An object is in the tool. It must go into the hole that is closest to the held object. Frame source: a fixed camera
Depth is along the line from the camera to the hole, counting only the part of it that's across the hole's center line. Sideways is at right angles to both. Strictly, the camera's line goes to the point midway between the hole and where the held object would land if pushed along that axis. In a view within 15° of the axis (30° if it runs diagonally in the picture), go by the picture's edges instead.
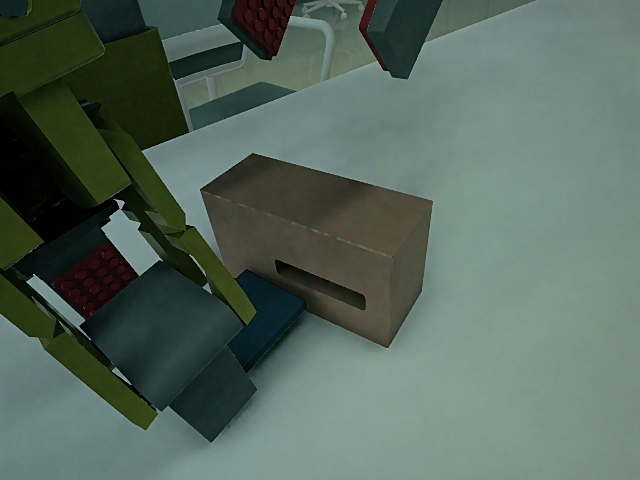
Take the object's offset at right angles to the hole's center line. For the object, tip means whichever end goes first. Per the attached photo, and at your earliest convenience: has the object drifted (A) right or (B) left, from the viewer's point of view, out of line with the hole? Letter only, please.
B

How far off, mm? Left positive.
13.0 mm

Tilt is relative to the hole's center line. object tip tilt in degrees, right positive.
2

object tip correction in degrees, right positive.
-2

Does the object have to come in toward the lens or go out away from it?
in

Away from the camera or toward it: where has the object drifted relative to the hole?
Away from it

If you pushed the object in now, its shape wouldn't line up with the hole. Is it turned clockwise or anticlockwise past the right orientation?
It's turned anticlockwise past it.

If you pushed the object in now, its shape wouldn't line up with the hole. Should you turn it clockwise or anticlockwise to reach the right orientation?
Turn it clockwise.

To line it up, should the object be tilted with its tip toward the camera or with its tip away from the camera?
Tilt it 10° with its tip away from the camera.

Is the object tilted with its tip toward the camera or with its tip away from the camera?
It's tilted 10° with its tip toward the camera.
